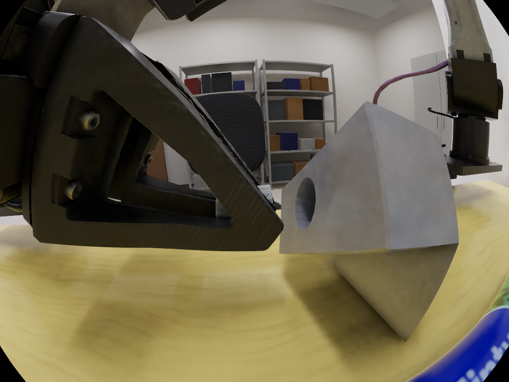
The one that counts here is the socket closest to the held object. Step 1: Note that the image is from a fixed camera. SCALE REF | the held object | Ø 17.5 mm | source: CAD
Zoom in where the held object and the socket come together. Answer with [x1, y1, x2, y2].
[180, 110, 360, 290]
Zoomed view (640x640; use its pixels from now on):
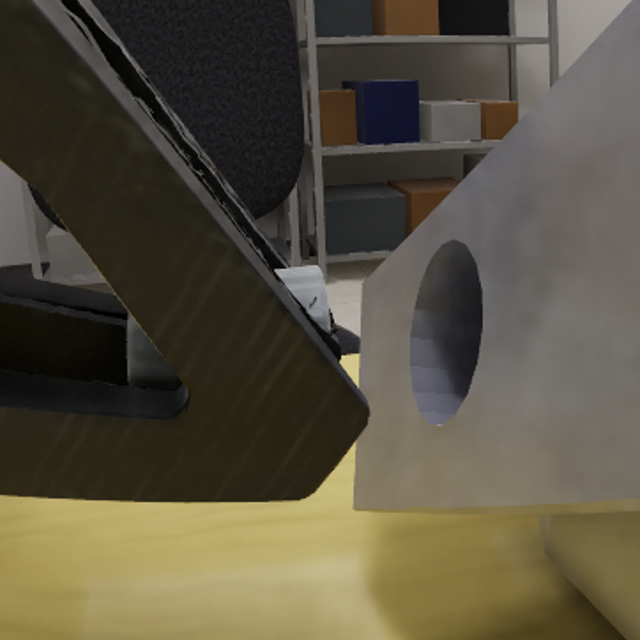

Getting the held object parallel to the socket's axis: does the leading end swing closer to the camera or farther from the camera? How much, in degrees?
Farther, 6.9 degrees

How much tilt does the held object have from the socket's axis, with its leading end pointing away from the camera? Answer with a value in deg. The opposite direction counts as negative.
-6.9

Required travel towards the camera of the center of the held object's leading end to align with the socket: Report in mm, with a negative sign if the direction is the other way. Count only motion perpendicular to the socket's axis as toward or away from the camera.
-2.4

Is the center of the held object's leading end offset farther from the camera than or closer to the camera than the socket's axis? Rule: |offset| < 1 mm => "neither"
Closer

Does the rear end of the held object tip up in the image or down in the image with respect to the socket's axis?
Down

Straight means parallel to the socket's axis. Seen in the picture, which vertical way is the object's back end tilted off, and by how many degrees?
Down, 8.2°
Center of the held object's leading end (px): (324, 350)
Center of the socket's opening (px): (442, 332)
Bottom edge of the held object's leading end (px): (326, 434)
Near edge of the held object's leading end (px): (334, 355)
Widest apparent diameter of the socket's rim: 185 px
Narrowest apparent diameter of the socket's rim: 70 px
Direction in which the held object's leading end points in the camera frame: [1.00, -0.04, 0.03]
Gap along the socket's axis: 13.8 mm
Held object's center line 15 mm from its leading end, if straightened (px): (178, 335)
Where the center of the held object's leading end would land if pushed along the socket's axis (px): (447, 362)
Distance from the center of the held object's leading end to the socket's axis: 4.0 mm
